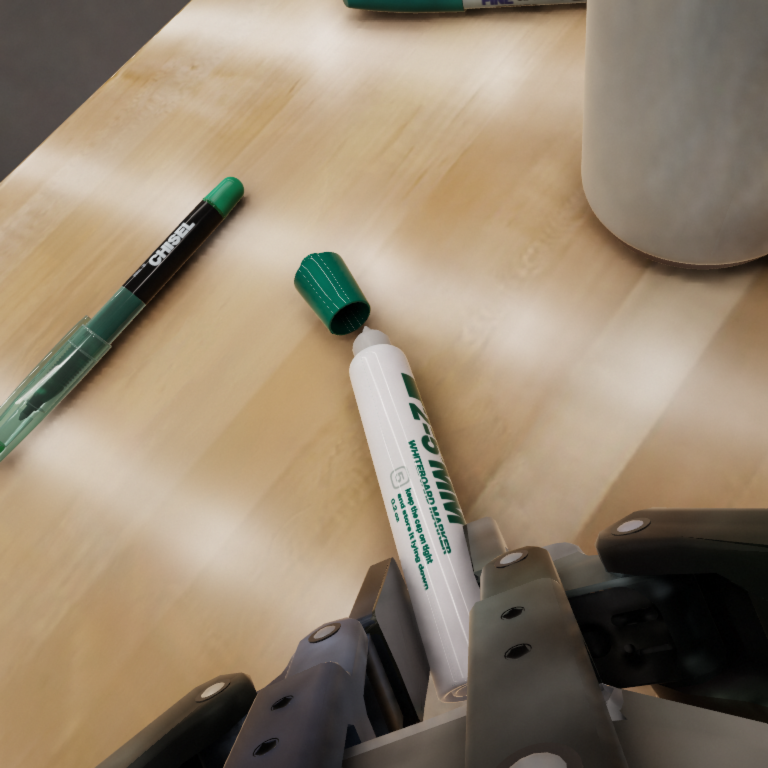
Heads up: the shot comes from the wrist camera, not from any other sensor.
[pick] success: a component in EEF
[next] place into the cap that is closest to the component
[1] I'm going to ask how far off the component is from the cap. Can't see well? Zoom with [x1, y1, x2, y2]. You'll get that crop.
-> [320, 270, 490, 440]
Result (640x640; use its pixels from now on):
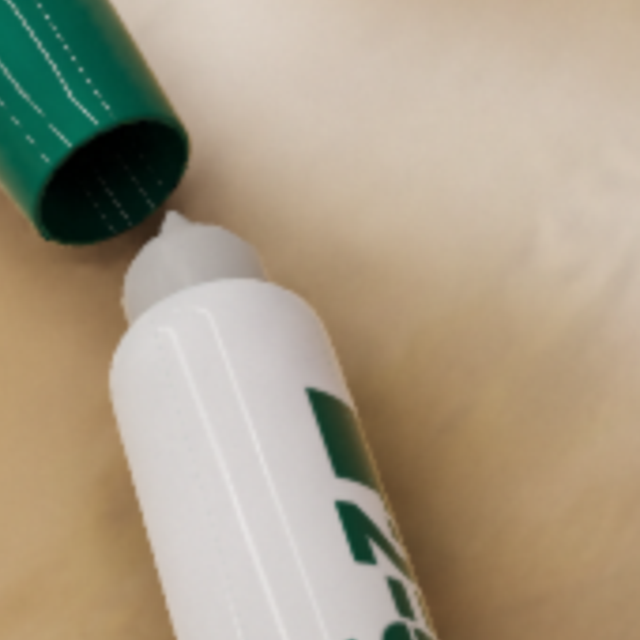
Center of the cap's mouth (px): (113, 182)
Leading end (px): (171, 215)
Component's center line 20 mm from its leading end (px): (228, 395)
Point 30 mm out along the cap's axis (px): (297, 447)
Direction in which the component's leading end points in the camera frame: [-0.24, -0.75, 0.62]
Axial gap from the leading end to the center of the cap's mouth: 5.1 mm
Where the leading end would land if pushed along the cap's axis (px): (142, 173)

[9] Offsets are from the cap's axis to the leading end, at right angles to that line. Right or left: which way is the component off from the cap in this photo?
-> It's off to the right.

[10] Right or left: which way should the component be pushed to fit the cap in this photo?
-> It should be pushed to the left.

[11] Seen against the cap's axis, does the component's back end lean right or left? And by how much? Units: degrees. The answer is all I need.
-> 13 deg left

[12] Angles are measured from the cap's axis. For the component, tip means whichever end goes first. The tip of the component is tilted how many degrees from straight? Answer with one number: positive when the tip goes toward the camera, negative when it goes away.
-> -12°

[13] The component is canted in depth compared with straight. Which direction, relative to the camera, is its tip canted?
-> Away from the camera

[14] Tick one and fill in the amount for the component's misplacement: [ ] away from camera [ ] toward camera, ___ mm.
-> Away from camera, 1.3 mm

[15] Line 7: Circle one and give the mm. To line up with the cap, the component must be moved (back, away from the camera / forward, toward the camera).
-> Forward, toward the camera, 1.3 mm
